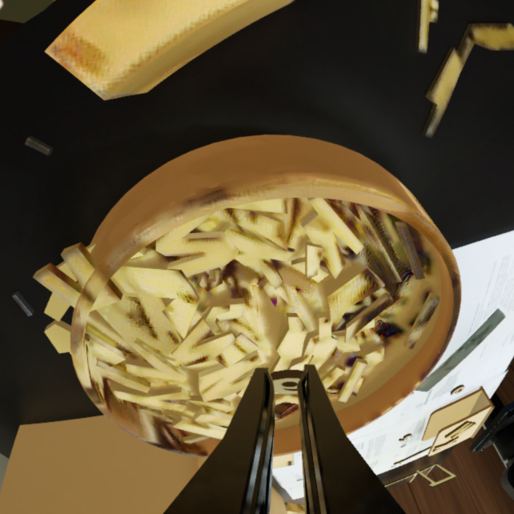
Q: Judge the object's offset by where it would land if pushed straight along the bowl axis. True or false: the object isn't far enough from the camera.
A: True
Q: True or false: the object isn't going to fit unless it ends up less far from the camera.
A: False
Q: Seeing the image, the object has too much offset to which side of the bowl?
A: The right
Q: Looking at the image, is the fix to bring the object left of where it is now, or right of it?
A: The fix is to bring it left.
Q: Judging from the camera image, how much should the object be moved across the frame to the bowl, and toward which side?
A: 2.4 mm toward the left
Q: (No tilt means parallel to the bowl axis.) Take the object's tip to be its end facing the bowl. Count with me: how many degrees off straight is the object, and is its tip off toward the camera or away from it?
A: 13 degrees, toward the camera.
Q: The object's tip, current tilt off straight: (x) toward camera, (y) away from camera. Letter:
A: x
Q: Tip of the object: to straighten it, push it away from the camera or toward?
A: Away
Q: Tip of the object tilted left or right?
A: Right
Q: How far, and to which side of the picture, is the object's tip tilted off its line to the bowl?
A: 14° to the right
